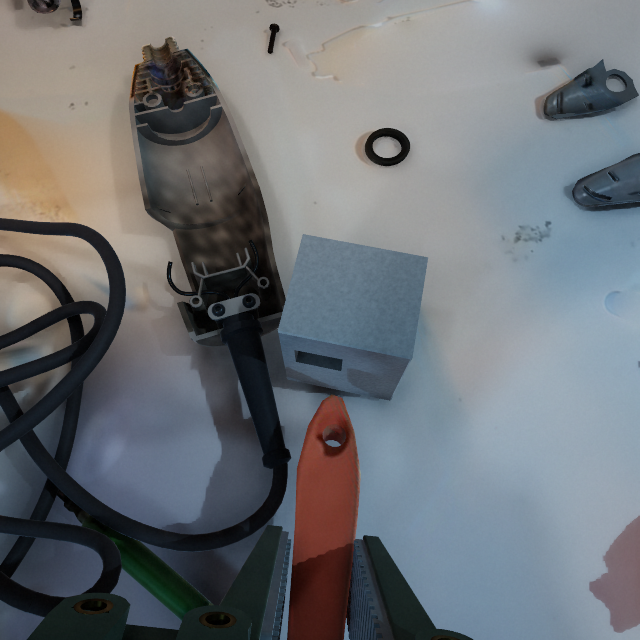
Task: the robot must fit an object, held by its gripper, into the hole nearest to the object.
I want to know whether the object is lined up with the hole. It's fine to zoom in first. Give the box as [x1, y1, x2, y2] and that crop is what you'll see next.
[210, 300, 500, 590]
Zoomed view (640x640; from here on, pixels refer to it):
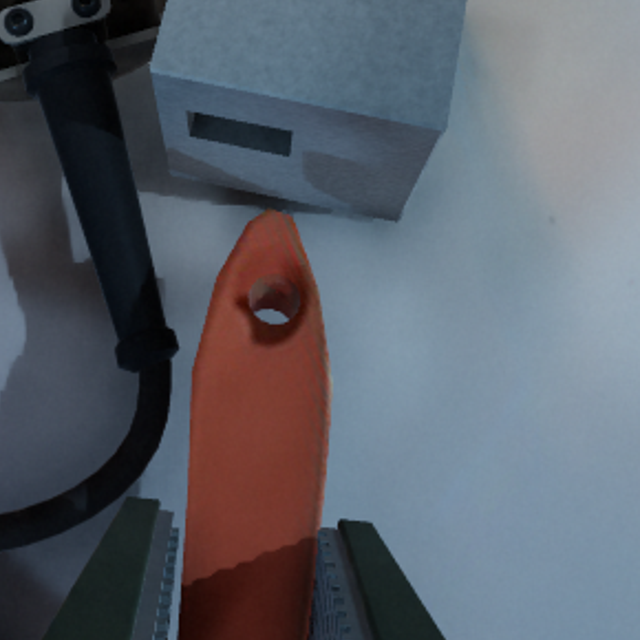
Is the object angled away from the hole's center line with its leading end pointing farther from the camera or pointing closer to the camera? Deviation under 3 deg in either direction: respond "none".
farther
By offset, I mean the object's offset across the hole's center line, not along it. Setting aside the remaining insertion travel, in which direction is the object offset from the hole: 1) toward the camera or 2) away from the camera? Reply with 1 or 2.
1
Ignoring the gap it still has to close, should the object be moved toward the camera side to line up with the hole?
No
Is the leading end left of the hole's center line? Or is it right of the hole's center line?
right
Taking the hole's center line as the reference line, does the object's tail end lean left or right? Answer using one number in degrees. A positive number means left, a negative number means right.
-4
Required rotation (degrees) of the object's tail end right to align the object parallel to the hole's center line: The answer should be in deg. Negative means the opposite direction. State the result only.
-4
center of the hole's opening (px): (239, 134)
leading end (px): (274, 227)
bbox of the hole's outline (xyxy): [185, 109, 293, 157]
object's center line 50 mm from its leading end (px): (234, 554)
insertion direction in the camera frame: [0.21, -0.91, 0.37]
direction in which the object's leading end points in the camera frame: [0.12, -0.80, 0.59]
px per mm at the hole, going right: 6.0
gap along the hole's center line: 14.7 mm
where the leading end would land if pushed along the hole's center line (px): (291, 141)
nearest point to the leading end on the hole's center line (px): (220, 219)
